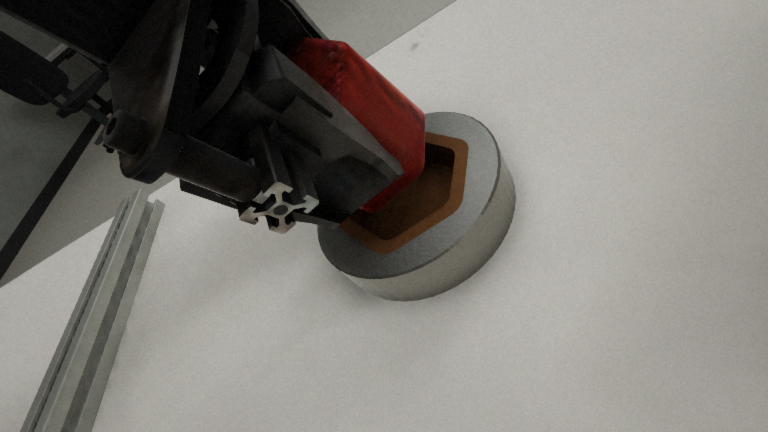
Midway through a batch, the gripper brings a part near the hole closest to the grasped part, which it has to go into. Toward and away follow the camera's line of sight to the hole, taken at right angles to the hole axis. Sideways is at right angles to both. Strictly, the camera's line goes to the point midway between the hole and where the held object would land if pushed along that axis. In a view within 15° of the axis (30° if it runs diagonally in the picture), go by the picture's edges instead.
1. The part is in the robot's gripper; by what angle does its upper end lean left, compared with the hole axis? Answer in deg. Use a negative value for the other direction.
14

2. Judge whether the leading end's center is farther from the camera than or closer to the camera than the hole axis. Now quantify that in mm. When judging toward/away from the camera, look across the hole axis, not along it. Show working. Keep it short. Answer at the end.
Leading end at (379, 155), hole at (398, 185)
Gap along the axis ≈ 8.9 mm
Pushed straight in, it lands at (391, 171)
Its miss has a component of 15.6 px farther from the camera
Scale that way ≈ 1.74 px/mm
Offset = 15.6 / 1.74 = 9.0 mm
=> farther, 9.0 mm

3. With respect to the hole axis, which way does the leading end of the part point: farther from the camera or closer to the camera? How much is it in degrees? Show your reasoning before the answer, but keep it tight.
Leading end at (379, 155)
10 mm back along its center line: (361, 144)
If it were straight, that would be at (364, 136)
The difference has a component of 2.8 px closer to the camera
At about 1.59 px/mm, that's 2.8 / 1.59 = 1.8 mm
Its upper end leans asin(1.8 / 10) = 10° that way, so its leading end points farther from the camera
=> farther, 10 deg
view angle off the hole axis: 50 deg
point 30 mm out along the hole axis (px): (352, 126)
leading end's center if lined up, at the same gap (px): (386, 169)
